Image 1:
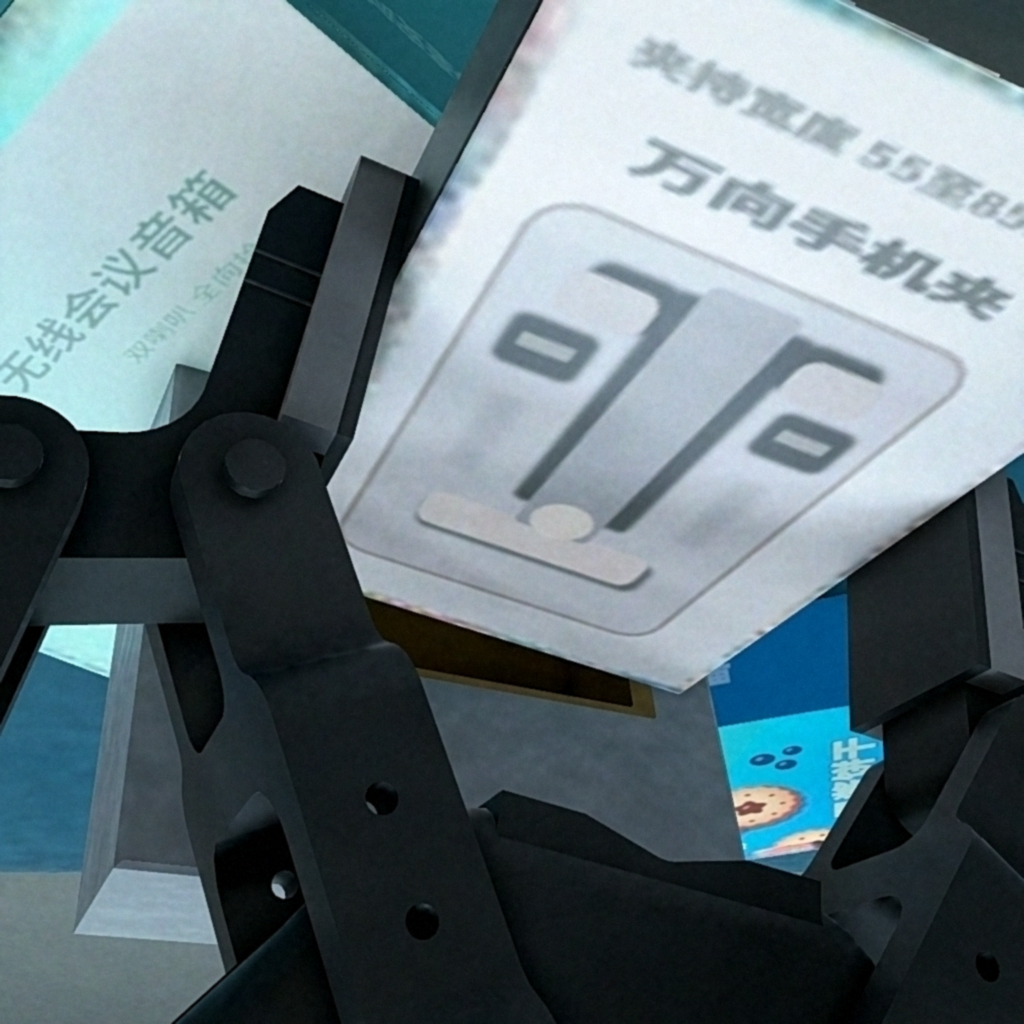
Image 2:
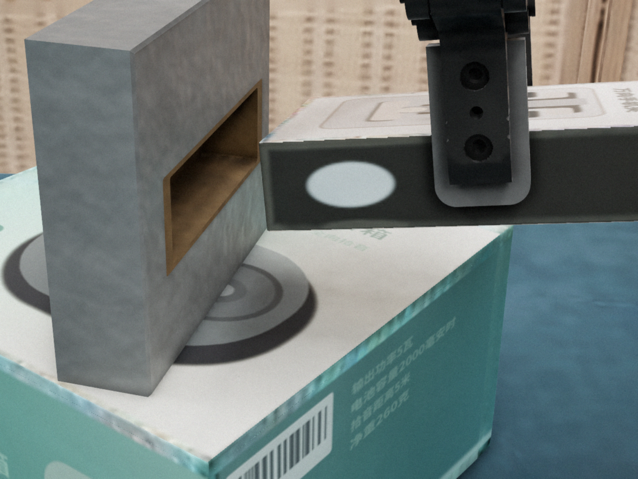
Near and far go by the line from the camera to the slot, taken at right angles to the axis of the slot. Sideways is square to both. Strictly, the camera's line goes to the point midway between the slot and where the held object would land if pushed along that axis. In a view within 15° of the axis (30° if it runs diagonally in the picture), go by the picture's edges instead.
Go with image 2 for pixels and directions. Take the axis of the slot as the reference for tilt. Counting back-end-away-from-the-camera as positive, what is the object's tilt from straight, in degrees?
2 degrees
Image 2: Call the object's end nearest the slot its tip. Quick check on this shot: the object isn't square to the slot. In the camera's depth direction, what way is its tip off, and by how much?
Toward the camera, 2°
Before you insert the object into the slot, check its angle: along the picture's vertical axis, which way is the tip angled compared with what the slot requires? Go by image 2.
Down
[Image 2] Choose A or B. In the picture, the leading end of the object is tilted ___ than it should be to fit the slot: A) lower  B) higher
A
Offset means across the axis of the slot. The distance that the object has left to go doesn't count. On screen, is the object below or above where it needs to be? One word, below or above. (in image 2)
above
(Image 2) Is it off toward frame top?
Yes
